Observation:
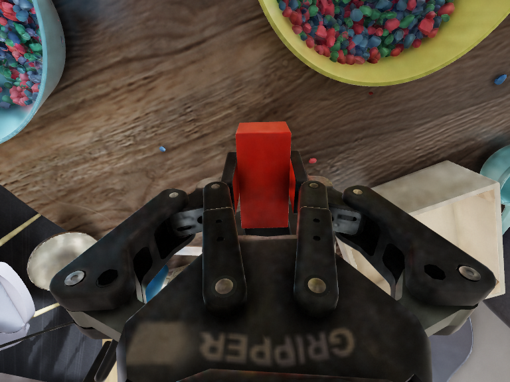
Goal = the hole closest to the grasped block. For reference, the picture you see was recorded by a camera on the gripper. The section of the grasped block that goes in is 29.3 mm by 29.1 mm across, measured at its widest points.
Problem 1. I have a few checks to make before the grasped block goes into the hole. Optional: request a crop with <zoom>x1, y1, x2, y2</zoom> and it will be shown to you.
<zoom>140, 80, 350, 290</zoom>
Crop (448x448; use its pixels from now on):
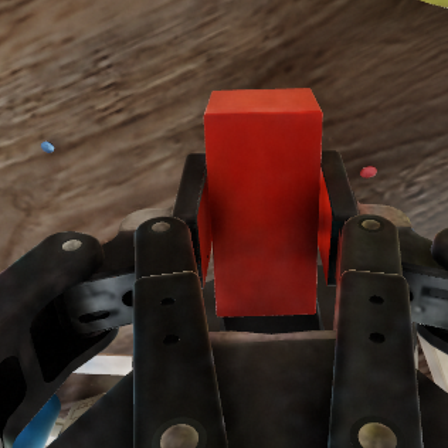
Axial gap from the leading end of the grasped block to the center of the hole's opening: 17.3 mm
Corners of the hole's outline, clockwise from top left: [221, 308], [316, 295], [330, 354], [216, 368]
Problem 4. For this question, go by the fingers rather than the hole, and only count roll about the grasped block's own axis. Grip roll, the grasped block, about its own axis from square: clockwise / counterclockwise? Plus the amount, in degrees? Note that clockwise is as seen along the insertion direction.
0.1° clockwise
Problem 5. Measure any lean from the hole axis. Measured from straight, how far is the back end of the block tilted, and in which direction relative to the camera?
2.3°, toward the camera
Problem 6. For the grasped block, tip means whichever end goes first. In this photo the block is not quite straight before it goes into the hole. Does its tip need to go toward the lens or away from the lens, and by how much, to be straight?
Toward the lens, 2.3°
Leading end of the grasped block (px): [265, 290]
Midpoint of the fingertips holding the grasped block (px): [262, 182]
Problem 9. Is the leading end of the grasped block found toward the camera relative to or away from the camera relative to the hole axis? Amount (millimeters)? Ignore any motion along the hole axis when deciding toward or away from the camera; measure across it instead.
4.0 mm toward
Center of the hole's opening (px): [270, 329]
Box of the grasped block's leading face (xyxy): [216, 266, 316, 318]
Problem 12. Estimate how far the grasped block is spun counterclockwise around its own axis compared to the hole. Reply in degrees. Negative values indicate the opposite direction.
-1.0
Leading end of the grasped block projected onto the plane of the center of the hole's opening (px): [272, 336]
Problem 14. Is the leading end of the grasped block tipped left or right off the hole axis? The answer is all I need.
Left
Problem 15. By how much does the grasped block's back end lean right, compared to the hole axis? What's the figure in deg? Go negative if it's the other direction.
6.7
